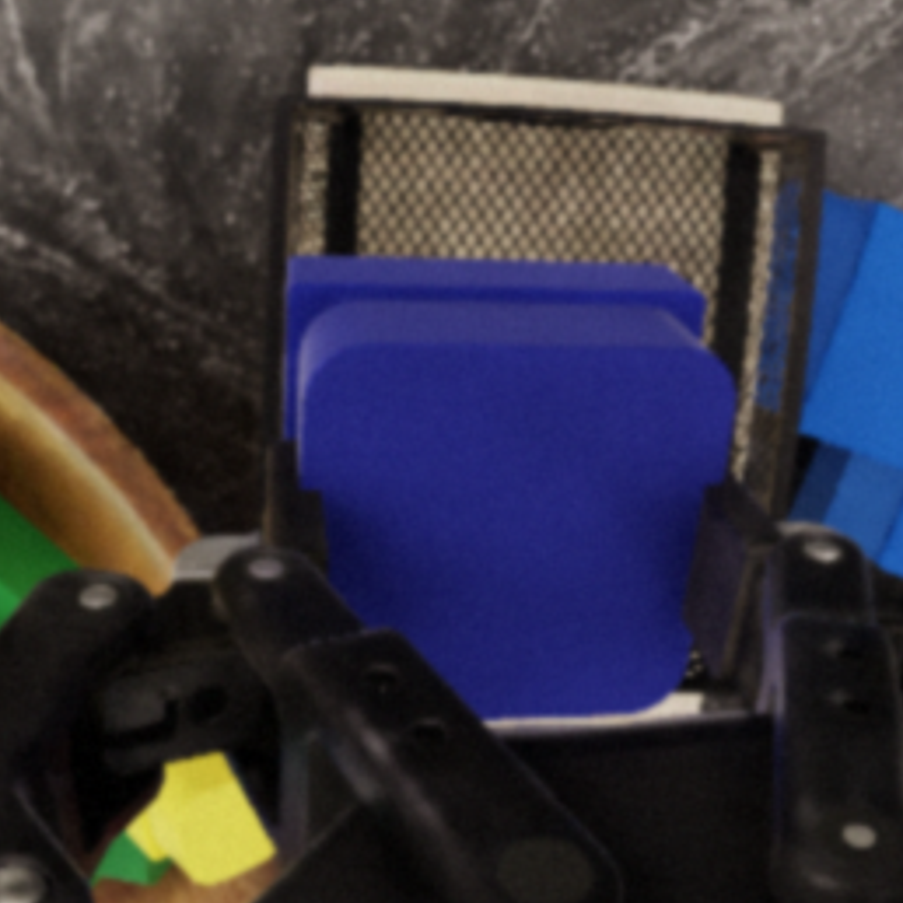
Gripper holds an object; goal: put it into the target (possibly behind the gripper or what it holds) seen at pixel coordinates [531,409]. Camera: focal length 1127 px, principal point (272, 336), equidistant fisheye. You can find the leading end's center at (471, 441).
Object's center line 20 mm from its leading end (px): (491, 492)
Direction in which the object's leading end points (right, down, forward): [0.01, -0.31, 0.95]
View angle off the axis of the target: 13°
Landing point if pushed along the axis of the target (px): (474, 422)
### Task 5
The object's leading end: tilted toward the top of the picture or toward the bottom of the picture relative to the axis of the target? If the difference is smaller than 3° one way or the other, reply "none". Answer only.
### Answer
Up
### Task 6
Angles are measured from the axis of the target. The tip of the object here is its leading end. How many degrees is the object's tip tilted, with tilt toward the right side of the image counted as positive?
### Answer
-12°
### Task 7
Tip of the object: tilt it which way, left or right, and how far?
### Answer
12° to the right
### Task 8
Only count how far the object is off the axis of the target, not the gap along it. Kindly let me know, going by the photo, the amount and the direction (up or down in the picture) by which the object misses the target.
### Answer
Down, 2.8 mm
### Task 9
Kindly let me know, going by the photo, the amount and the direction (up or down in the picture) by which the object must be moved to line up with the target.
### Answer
Up, 2.8 mm
